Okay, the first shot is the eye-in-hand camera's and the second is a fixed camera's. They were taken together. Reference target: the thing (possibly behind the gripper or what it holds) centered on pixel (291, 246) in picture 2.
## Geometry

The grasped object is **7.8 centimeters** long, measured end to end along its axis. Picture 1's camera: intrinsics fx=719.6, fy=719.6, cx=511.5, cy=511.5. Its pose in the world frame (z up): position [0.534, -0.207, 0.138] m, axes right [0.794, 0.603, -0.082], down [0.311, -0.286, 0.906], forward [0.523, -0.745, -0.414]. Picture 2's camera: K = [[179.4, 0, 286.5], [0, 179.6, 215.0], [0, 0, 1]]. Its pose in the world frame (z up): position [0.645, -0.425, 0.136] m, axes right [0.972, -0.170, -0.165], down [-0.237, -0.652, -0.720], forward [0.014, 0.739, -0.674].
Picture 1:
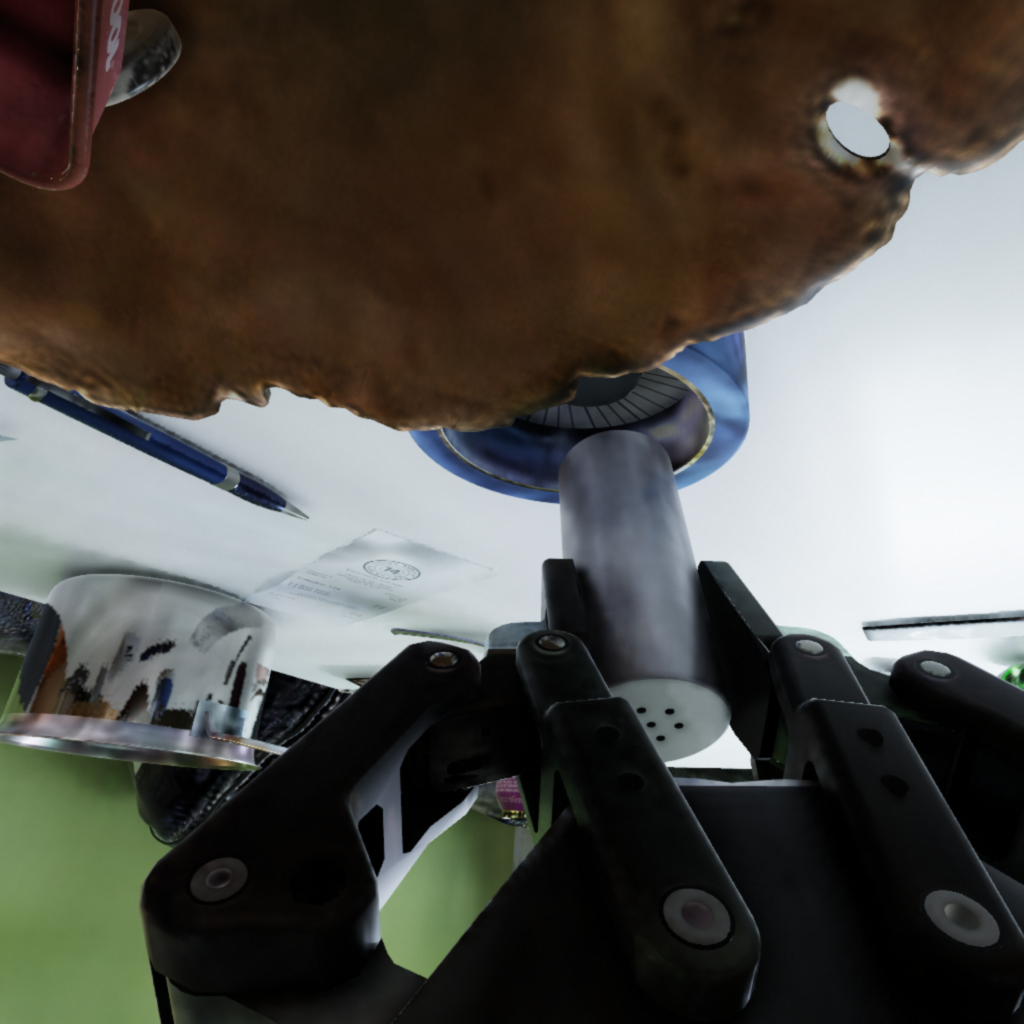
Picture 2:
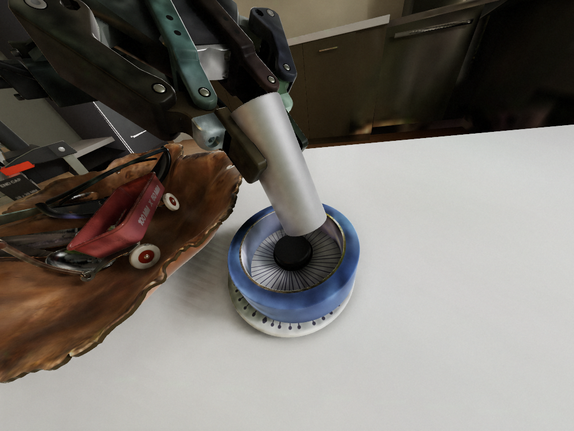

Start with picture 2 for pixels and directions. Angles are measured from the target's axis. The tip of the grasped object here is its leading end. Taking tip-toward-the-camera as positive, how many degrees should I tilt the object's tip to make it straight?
-20.7 degrees
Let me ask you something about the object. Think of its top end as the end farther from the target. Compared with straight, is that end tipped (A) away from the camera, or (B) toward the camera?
A
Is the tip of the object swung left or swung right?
It's swung right.
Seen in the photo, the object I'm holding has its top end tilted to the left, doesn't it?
Yes
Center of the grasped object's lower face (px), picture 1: [614, 476]
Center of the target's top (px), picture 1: [586, 379]
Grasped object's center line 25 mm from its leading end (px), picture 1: [623, 538]
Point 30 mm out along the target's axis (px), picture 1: [581, 473]
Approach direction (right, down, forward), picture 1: [0.08, -0.91, 0.41]
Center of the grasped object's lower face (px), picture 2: [305, 223]
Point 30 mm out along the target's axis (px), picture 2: [285, 221]
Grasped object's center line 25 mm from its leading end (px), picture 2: [291, 191]
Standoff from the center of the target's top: 0.0250 m
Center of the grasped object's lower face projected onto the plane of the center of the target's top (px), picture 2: [308, 244]
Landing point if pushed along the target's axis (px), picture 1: [616, 400]
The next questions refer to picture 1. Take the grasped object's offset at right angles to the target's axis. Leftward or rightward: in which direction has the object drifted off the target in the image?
Rightward
